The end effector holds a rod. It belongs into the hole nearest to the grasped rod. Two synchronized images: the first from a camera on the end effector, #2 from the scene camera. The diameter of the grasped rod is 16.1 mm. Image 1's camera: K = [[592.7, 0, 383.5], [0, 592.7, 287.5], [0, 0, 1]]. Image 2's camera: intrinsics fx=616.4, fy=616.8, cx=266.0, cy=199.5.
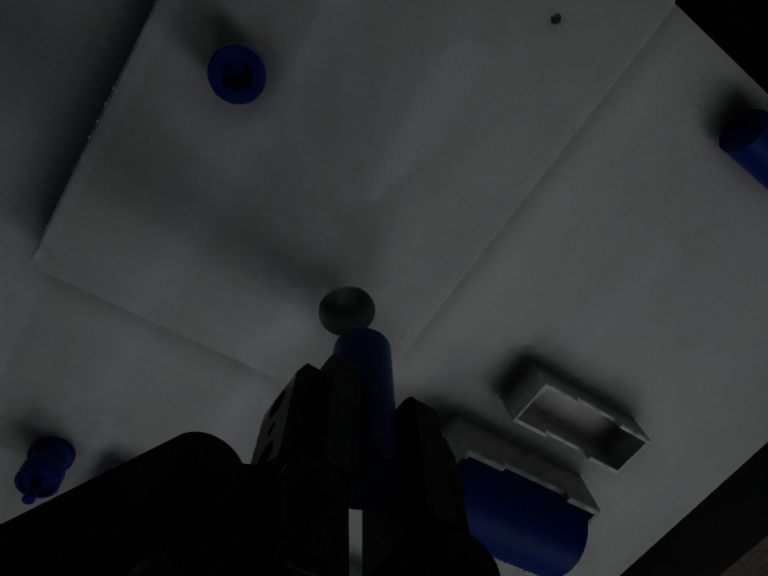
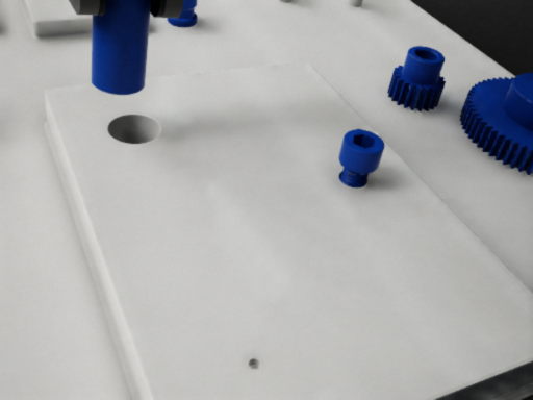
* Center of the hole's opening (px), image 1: (346, 311)
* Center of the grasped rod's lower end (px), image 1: (362, 351)
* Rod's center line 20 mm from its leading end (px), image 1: (361, 395)
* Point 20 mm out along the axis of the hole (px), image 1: (352, 347)
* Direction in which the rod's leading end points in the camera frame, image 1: [-0.03, -0.45, 0.89]
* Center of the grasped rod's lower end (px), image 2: (118, 83)
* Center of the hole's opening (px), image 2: (134, 128)
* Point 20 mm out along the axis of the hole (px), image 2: (133, 74)
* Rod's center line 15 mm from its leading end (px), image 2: (120, 37)
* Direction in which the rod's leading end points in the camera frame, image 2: [-0.18, 0.80, 0.57]
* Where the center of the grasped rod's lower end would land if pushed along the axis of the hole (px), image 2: (119, 127)
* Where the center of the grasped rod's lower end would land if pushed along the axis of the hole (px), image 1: (356, 322)
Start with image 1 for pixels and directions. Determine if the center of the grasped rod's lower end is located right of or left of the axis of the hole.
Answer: Right
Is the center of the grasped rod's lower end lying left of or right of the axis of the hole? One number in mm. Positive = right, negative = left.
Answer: 2.5
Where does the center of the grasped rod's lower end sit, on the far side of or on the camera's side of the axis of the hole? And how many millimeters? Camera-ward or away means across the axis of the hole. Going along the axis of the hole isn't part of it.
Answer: 4.1 mm to the far side
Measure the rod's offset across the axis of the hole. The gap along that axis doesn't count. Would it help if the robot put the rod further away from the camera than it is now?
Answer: No
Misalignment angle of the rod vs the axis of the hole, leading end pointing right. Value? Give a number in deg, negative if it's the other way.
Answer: 6
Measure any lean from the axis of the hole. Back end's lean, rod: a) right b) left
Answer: b
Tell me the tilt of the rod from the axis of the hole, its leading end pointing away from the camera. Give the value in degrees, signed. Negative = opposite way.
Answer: 1
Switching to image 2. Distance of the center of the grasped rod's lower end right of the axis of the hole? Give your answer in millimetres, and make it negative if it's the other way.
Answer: -4.8
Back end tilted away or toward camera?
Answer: away
